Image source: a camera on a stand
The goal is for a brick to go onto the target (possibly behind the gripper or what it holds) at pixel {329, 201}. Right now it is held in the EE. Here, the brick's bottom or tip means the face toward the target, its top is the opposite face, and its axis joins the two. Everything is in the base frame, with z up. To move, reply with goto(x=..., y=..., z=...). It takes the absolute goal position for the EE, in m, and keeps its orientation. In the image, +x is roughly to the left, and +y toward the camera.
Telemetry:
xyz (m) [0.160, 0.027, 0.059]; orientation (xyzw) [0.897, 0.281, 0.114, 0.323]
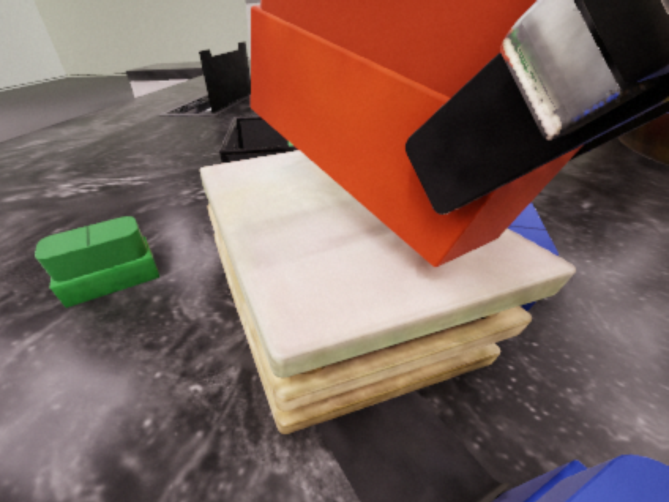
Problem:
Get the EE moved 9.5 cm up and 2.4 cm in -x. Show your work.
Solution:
Now at [0.160, 0.027, 0.059]
Move by [-0.024, 0.000, 0.095]
x: 0.160 - 0.024 = 0.136
y: 0.027 + 0.000 = 0.027
z: 0.059 + 0.095 = 0.154
Answer: goto(x=0.136, y=0.027, z=0.154)
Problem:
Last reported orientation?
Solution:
[0.897, 0.281, 0.114, 0.323]
